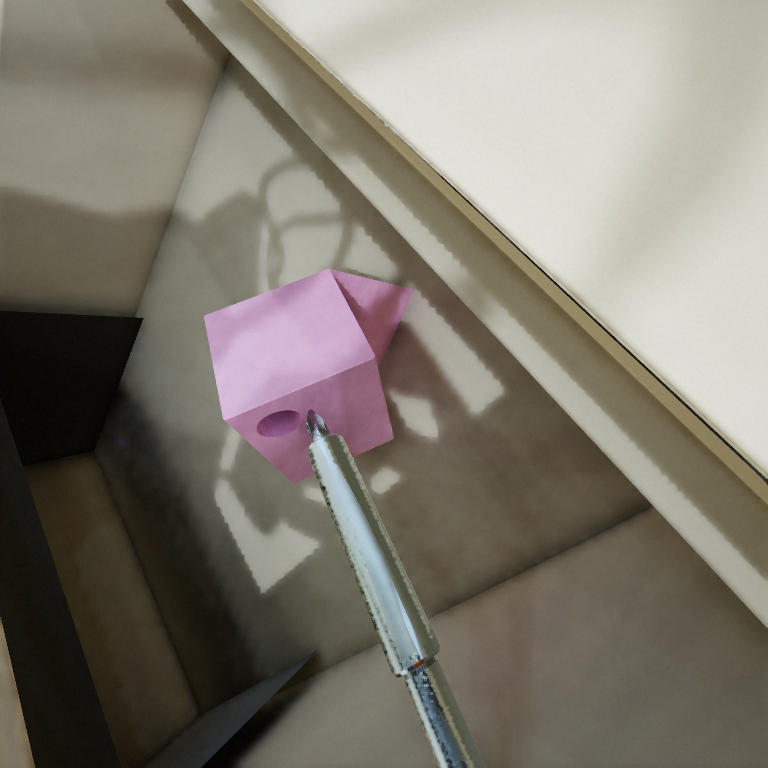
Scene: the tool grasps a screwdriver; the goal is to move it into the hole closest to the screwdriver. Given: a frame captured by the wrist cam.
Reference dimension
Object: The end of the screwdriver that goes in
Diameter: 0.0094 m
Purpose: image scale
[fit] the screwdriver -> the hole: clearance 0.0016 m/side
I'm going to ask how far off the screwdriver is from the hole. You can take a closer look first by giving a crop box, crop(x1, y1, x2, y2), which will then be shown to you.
crop(180, 330, 380, 530)
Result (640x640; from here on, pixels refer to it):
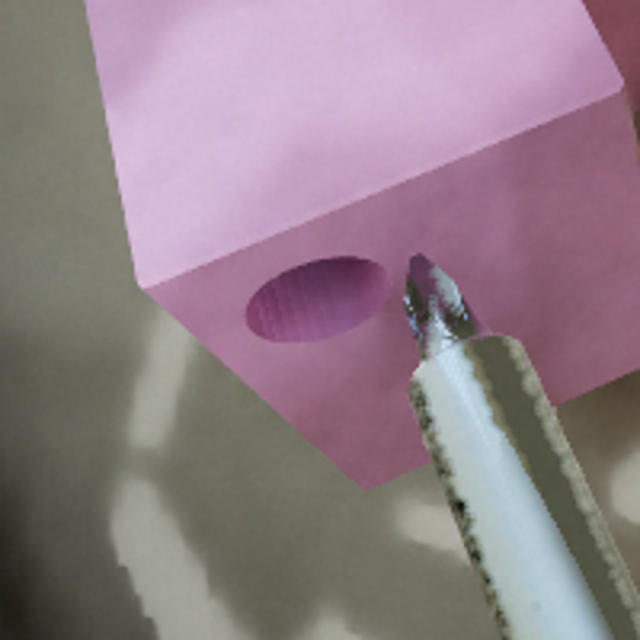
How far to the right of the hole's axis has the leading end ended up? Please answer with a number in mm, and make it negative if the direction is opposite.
+9
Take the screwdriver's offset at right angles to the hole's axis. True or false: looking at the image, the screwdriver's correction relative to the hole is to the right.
False
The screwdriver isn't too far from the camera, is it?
No, it isn't.
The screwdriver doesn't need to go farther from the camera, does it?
Yes, it does.
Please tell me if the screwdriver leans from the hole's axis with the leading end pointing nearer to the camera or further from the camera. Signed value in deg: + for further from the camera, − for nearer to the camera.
+1
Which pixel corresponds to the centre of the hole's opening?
(320, 301)
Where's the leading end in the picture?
(416, 257)
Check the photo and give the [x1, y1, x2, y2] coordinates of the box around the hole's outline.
[245, 257, 392, 343]
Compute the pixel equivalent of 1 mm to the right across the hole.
12.0
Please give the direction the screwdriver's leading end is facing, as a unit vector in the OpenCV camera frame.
[-0.44, -0.72, 0.53]
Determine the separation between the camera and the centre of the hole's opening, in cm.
10.4 cm
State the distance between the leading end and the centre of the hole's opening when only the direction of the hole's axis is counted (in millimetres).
4 mm
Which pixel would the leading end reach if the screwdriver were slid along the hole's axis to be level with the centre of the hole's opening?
(403, 220)
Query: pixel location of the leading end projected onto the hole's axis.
(331, 338)
